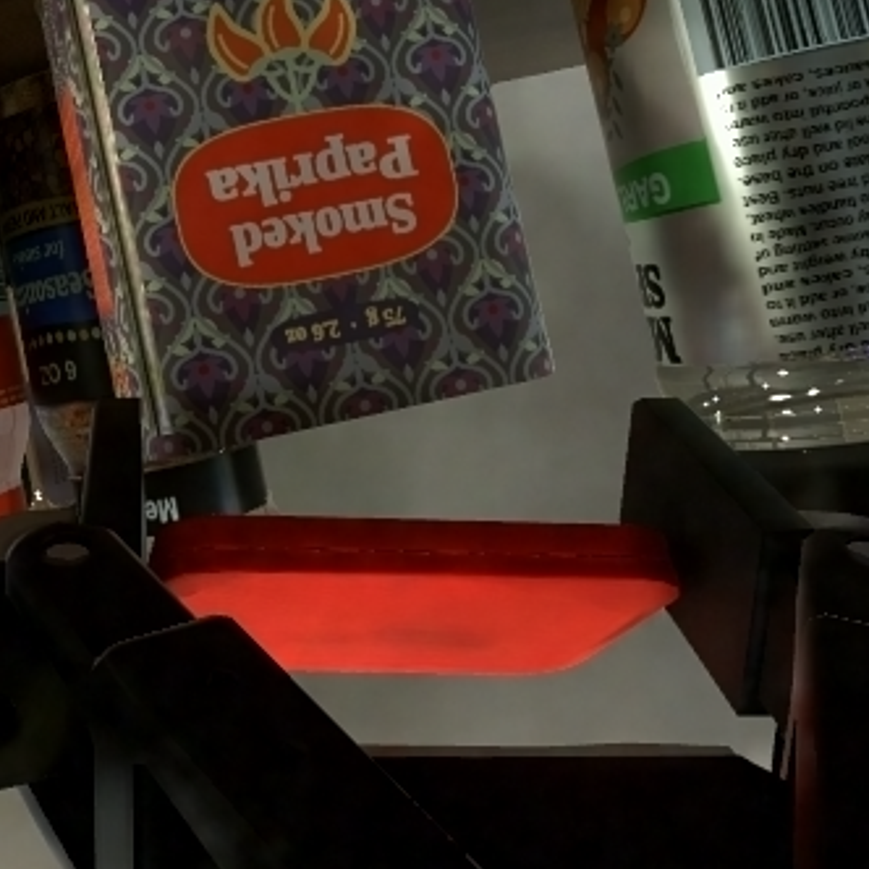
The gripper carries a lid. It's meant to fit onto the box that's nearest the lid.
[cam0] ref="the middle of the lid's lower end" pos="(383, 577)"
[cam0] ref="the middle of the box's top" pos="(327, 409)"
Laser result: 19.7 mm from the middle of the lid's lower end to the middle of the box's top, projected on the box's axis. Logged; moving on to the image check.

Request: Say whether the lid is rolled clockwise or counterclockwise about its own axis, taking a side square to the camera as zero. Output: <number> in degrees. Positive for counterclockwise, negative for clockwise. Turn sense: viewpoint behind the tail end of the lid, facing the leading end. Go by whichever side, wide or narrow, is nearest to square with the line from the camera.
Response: -16
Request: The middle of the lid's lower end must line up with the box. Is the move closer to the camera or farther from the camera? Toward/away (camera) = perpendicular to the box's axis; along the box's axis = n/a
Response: farther
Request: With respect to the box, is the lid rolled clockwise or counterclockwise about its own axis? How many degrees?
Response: 3° clockwise
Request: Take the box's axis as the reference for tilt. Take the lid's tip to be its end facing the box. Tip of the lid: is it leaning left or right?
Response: Right.
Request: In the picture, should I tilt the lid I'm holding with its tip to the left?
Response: Yes
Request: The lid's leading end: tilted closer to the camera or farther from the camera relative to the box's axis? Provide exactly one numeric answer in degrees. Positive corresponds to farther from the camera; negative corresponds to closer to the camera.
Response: 30
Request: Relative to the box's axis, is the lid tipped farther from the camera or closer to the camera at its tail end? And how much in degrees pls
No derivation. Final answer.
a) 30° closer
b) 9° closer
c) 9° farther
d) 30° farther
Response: a
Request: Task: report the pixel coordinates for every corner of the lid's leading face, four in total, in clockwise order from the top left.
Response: (160, 509), (689, 525), (554, 628), (132, 619)
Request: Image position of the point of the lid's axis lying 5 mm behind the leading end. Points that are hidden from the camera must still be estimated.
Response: (387, 615)
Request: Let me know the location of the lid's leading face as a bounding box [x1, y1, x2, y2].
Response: [132, 509, 689, 628]
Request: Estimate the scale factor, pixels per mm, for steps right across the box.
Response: 6.3
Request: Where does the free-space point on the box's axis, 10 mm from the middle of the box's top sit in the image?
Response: (340, 471)
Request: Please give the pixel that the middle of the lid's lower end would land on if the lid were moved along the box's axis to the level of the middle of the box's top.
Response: (351, 428)
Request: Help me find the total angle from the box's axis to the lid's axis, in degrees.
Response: 31
